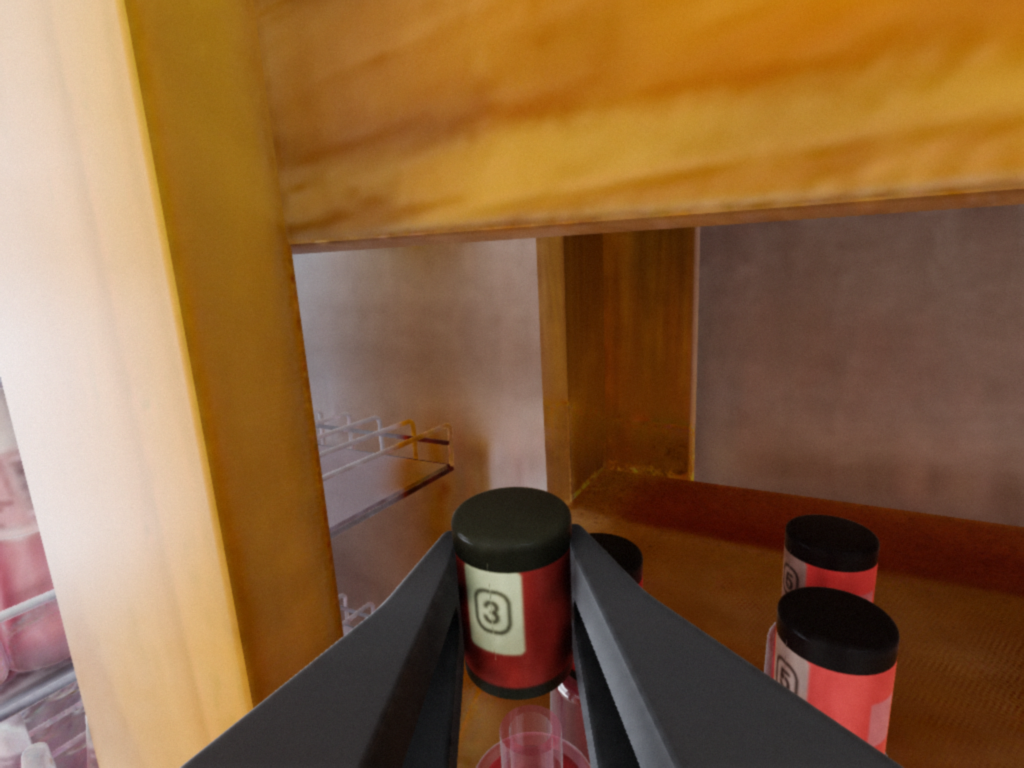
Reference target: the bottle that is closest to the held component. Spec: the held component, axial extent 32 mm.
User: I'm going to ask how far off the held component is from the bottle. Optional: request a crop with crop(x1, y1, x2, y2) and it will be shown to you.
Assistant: crop(310, 338, 740, 768)
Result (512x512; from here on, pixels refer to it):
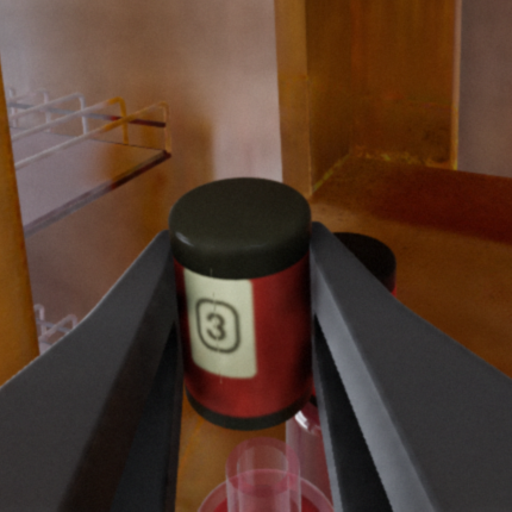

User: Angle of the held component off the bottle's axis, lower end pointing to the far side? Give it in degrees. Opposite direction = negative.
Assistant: 3

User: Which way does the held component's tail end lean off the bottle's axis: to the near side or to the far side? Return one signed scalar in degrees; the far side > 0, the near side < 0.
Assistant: -3

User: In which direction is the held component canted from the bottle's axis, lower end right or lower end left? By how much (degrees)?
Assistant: 0°

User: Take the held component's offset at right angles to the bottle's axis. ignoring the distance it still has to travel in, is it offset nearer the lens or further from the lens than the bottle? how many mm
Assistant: nearer the lens, 1.5 mm

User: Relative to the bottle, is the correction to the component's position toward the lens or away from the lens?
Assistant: Away from the lens
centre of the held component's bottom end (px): (249, 378)
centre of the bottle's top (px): (262, 465)
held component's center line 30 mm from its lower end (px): (239, 217)
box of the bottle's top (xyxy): [225, 436, 300, 497]
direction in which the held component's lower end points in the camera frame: [0.05, 0.96, 0.27]
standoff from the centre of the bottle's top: 0.0189 m
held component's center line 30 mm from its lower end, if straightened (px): (240, 212)
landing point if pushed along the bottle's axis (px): (254, 473)
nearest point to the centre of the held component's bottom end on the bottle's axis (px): (258, 371)
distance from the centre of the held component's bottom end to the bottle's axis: 0.0022 m
